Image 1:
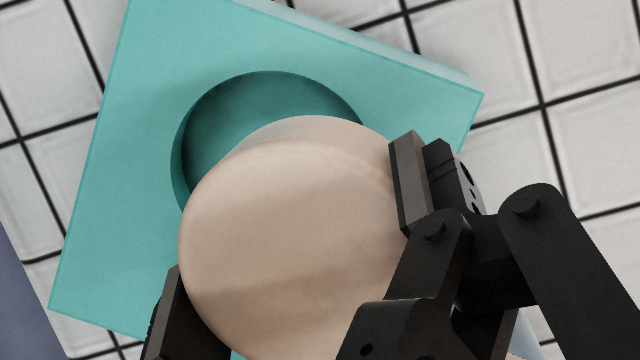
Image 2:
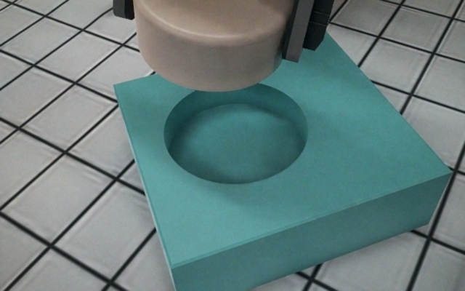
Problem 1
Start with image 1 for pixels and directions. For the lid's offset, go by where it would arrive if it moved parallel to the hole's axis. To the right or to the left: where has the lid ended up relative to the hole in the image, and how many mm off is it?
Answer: To the right, 17.4 mm
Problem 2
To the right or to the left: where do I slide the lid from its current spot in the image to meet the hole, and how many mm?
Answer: To the left, 17.4 mm
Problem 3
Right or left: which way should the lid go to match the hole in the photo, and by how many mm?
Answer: Left, 17.4 mm
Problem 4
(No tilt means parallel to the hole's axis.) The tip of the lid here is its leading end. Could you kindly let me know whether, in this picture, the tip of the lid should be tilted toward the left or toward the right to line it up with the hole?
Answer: The tip should be tilted toward the left.
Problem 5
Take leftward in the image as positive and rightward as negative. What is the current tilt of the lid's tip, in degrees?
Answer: -7.9°
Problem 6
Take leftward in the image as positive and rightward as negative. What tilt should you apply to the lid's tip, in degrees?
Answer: 7.9°
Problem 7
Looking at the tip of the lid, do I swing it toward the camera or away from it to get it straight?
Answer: Away
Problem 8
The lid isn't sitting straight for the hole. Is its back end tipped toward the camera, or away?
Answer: Away
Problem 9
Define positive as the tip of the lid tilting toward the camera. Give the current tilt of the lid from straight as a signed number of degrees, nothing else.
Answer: 3.3
